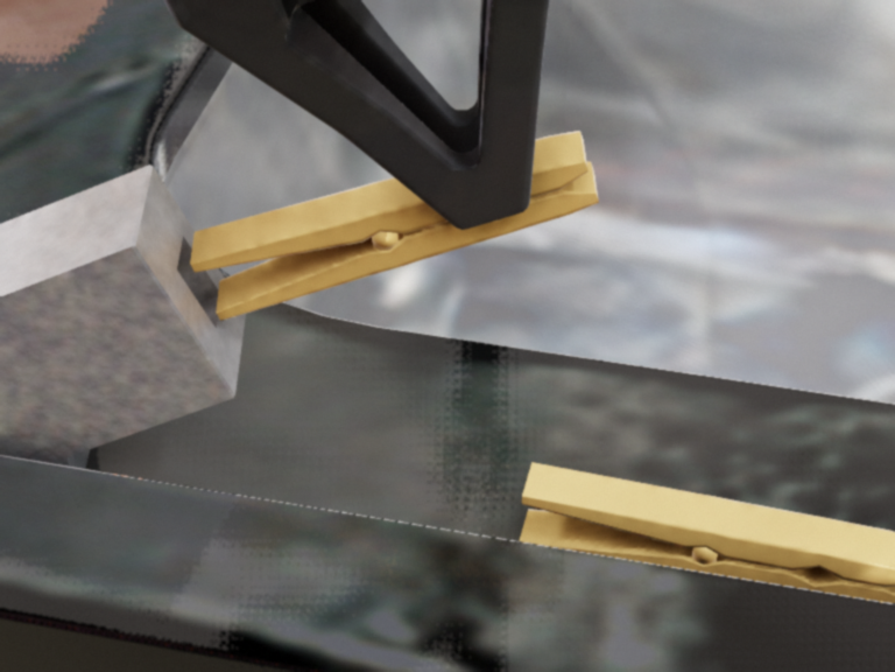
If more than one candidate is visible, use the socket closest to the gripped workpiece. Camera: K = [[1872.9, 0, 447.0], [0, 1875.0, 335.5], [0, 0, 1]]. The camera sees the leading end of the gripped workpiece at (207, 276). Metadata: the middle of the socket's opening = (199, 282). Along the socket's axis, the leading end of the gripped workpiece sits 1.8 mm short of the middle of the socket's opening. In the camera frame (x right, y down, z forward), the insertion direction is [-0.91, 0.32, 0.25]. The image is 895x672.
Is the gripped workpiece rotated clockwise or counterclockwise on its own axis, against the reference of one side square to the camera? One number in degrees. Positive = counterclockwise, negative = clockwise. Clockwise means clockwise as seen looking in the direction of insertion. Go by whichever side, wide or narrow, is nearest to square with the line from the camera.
34
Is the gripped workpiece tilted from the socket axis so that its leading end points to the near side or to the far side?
near side
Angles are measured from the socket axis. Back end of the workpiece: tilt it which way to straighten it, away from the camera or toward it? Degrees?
Toward the camera, 4°
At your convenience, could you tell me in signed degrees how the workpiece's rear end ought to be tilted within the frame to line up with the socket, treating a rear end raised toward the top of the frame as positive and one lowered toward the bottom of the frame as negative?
+4°
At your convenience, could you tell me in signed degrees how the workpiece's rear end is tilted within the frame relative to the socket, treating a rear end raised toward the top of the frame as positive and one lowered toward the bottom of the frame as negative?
-4°
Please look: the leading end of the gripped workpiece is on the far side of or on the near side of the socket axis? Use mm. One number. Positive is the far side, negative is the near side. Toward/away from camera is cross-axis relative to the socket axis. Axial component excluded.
0.3
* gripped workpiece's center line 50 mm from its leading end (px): (448, 206)
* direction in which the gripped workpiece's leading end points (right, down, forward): [-0.95, 0.26, 0.18]
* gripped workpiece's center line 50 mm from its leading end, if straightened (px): (438, 189)
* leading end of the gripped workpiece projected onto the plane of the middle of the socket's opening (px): (199, 279)
